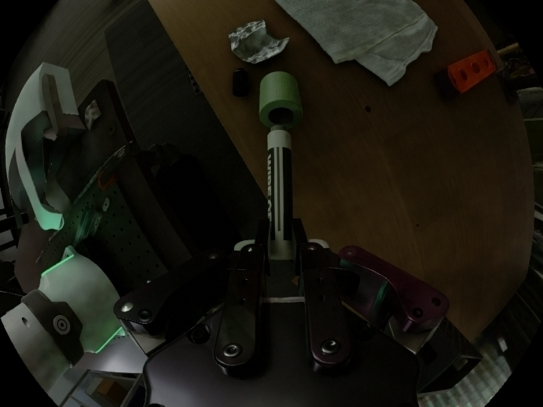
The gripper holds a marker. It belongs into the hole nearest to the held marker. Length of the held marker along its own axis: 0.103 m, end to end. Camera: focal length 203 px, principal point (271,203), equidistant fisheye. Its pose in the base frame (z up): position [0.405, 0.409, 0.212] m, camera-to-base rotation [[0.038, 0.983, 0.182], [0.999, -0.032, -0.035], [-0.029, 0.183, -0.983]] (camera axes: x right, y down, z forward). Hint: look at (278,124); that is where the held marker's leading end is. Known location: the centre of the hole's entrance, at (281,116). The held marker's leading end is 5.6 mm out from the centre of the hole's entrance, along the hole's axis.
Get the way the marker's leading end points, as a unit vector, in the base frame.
[-0.95, 0.02, -0.32]

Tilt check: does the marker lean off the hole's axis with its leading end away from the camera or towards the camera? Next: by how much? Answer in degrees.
13 deg towards

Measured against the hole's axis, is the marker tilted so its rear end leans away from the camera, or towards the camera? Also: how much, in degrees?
13 deg away

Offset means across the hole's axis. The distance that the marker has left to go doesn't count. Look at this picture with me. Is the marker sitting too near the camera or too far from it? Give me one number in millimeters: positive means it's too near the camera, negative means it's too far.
-4 mm

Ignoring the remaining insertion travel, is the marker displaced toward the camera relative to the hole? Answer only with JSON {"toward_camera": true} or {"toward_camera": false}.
{"toward_camera": false}

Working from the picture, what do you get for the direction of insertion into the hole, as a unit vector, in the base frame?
[-0.85, 0.00, -0.52]

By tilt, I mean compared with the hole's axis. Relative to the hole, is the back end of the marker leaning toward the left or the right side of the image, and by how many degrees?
Toward the left side, 2 degrees
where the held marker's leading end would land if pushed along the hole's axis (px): (278,119)

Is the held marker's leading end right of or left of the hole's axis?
left
